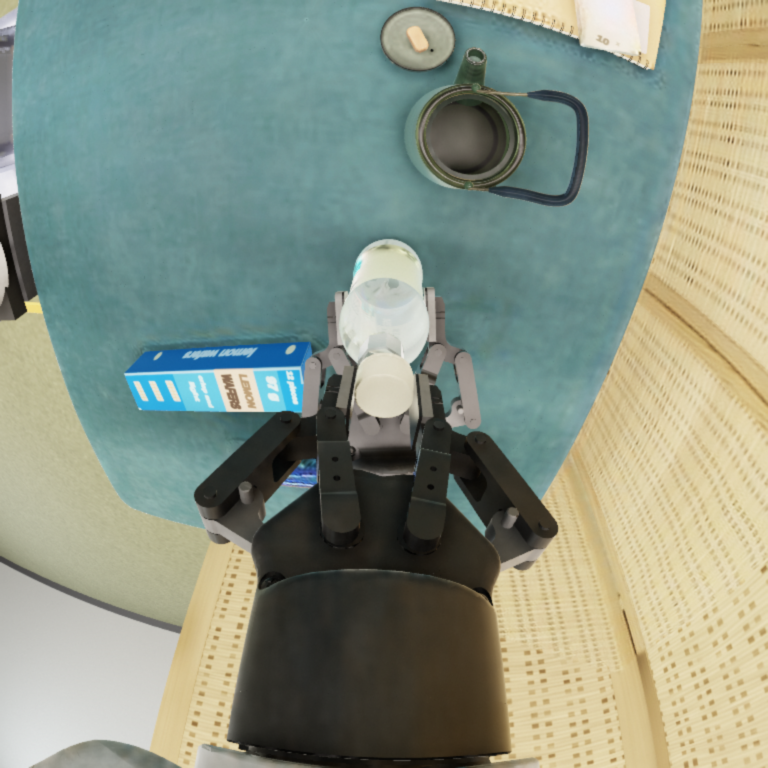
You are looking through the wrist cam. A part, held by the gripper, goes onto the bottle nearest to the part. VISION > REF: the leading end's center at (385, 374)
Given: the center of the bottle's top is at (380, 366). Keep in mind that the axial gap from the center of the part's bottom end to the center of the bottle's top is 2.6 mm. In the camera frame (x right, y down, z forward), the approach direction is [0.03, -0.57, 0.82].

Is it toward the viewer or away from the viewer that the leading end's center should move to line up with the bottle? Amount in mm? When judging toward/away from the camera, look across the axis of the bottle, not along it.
toward, 3.5 mm
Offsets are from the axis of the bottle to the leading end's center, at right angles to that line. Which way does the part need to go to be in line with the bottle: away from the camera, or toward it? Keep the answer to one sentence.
It needs to go toward the camera.
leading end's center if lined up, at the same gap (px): (380, 368)
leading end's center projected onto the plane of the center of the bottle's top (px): (385, 372)
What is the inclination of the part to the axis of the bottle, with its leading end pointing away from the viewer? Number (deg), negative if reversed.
-5
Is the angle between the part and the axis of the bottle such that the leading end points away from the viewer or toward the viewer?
toward
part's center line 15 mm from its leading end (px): (383, 393)
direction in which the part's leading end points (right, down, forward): [0.04, -0.65, 0.76]
